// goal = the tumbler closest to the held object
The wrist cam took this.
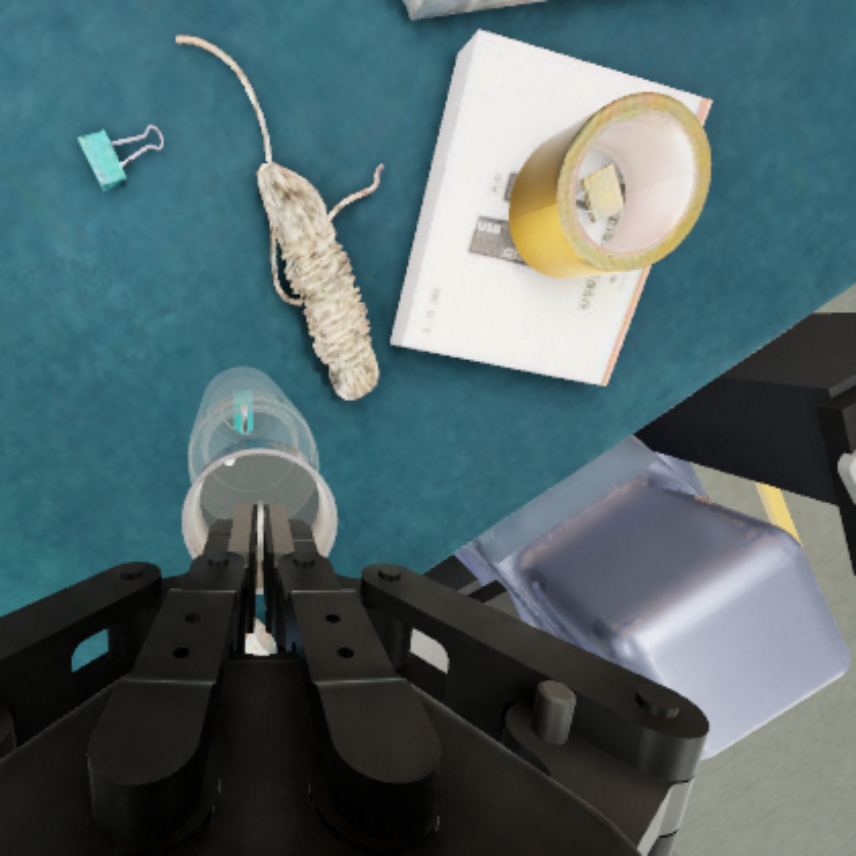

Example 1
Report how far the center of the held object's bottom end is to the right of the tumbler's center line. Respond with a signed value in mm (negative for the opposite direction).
-1
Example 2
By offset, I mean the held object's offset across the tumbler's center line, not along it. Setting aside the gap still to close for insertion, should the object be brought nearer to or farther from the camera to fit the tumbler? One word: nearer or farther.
farther
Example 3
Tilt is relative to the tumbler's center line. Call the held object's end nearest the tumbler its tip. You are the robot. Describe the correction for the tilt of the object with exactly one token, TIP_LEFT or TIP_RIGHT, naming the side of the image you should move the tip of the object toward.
TIP_LEFT
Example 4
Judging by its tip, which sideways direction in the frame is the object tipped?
Right
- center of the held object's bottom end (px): (259, 501)
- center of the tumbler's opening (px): (255, 469)
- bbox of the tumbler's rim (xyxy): [196, 412, 312, 523]
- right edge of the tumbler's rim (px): (311, 458)
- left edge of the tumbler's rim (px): (197, 480)
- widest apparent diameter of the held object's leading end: 130 px
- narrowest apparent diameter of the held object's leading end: 122 px
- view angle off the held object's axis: 19.7°
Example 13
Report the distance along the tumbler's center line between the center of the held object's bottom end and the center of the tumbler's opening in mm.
Hard to tell at this size: about 46 to 71 mm. A closer look would help.
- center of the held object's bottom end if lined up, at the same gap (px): (263, 510)
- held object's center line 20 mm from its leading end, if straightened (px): (263, 522)
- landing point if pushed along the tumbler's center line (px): (252, 462)
